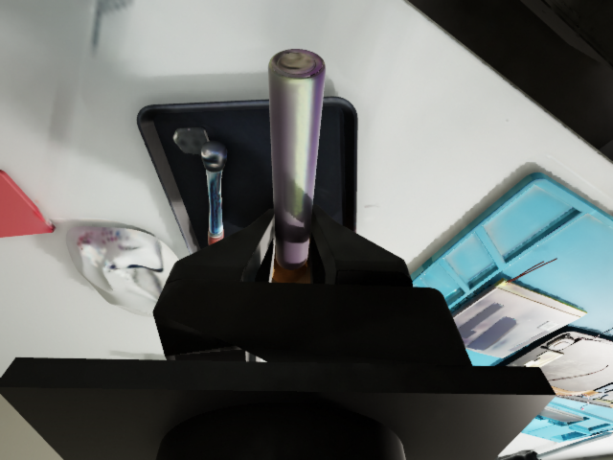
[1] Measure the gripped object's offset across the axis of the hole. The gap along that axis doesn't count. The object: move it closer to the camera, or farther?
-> Closer
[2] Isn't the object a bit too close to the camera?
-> No
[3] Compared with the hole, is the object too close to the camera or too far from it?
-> Too far
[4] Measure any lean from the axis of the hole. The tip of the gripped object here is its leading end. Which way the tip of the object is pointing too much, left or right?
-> It points too much to the left.
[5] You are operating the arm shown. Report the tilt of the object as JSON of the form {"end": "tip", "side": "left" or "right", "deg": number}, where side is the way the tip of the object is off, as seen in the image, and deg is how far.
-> {"end": "tip", "side": "left", "deg": 7}
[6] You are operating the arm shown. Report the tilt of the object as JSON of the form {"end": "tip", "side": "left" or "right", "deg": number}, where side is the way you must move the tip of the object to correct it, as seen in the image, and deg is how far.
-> {"end": "tip", "side": "right", "deg": 7}
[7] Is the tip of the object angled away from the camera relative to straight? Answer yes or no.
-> no
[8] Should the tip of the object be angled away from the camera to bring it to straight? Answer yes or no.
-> yes
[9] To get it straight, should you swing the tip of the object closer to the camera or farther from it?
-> farther
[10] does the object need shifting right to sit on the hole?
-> no
